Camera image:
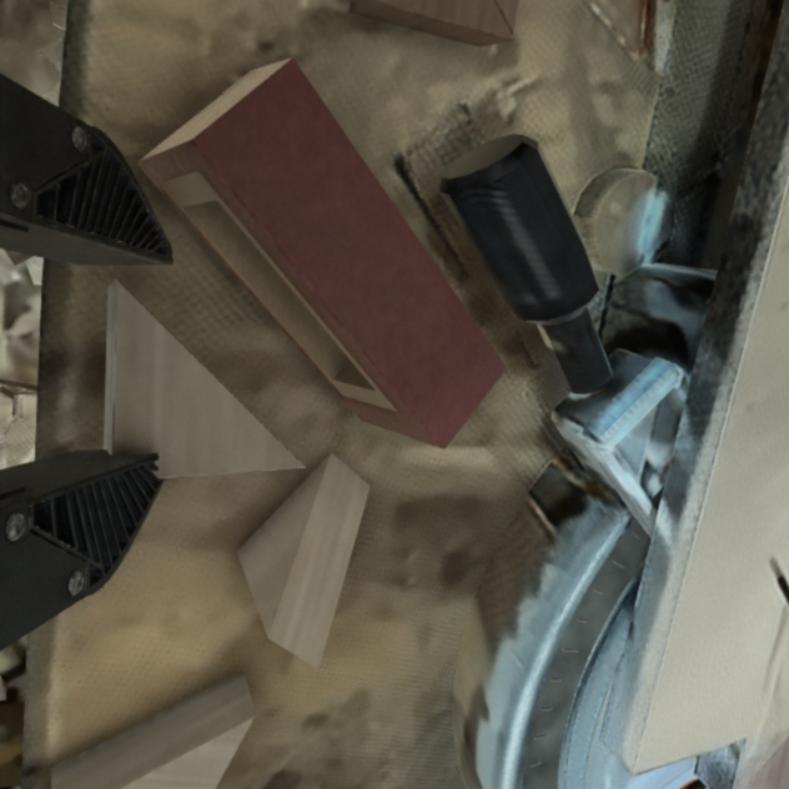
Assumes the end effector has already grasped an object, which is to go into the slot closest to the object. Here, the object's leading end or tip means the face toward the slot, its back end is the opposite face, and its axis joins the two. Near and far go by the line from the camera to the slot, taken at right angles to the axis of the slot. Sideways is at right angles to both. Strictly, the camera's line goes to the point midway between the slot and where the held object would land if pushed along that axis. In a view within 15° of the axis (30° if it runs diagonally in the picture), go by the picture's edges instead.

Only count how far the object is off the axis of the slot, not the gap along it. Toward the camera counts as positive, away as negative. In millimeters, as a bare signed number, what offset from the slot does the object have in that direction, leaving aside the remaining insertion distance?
3

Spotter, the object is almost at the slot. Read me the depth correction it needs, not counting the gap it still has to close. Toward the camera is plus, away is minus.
-3 mm
